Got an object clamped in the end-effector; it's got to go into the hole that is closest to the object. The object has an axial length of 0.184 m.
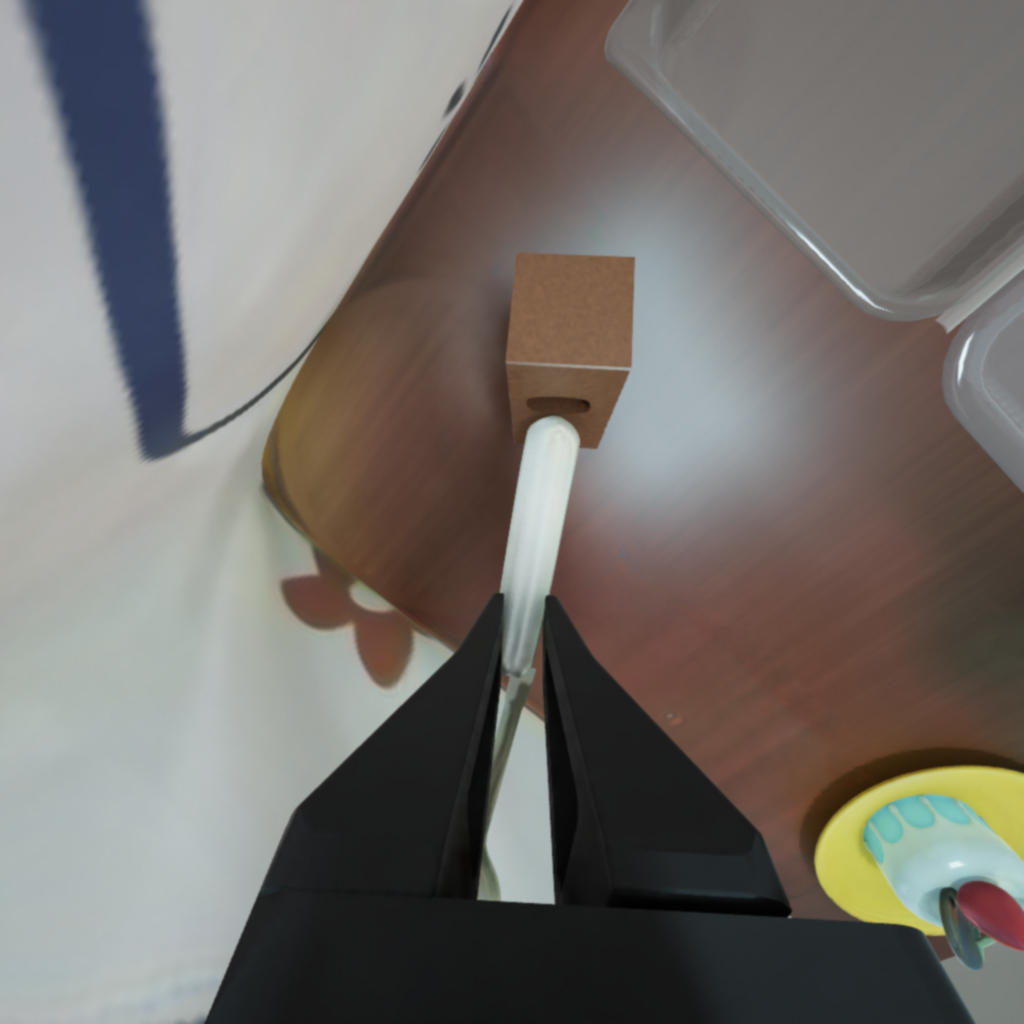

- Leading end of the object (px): [557, 418]
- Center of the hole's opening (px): [558, 405]
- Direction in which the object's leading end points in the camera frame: [0.20, -0.96, 0.21]
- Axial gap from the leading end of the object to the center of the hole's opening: 0.3 cm
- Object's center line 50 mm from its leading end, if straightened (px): [546, 571]
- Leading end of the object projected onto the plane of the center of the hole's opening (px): [557, 409]

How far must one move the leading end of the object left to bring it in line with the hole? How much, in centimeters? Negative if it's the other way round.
0.0

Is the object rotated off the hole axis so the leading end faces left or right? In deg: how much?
Right, 6 degrees

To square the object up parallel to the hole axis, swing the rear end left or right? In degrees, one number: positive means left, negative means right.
-6

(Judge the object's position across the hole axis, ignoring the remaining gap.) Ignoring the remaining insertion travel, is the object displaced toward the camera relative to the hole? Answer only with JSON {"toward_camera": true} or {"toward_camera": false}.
{"toward_camera": false}

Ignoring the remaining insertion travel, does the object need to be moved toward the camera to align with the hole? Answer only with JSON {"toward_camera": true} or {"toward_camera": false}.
{"toward_camera": true}
